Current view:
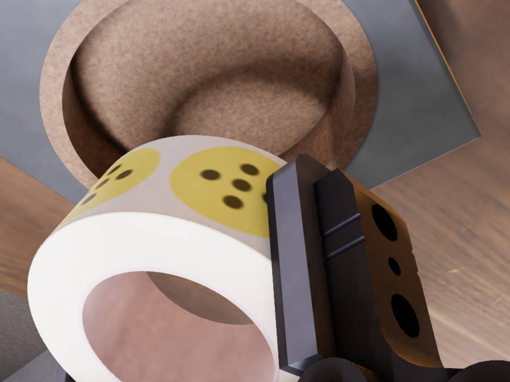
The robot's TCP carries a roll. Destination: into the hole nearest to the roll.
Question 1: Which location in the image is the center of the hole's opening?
(209, 123)
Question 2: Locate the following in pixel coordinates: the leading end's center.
(216, 262)
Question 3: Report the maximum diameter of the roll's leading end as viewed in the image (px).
281 px
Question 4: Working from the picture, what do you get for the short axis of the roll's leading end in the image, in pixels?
209 px
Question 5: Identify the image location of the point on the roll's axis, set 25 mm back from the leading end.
(179, 341)
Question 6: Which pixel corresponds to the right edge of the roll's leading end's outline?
(359, 285)
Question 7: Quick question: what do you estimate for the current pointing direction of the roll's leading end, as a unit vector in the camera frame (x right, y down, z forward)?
[0.31, -0.62, 0.72]
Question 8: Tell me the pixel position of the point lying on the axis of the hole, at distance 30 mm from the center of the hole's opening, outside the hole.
(214, 220)
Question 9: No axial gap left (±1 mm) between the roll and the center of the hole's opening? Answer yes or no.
No
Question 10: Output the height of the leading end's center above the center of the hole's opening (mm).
30 mm
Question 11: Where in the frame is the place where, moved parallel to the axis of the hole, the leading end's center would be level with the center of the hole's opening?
(211, 168)
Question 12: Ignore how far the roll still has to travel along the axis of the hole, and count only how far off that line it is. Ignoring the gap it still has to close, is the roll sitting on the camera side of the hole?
No
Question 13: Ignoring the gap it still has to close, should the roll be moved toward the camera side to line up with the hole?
Yes
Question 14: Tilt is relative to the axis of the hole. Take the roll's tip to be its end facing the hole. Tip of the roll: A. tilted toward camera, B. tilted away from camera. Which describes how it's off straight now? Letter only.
B
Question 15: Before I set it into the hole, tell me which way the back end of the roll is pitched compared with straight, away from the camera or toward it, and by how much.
Toward the camera by 15°
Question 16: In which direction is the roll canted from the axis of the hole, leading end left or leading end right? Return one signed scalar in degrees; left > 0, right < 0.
-19
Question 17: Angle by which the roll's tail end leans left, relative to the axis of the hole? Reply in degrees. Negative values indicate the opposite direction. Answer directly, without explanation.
19
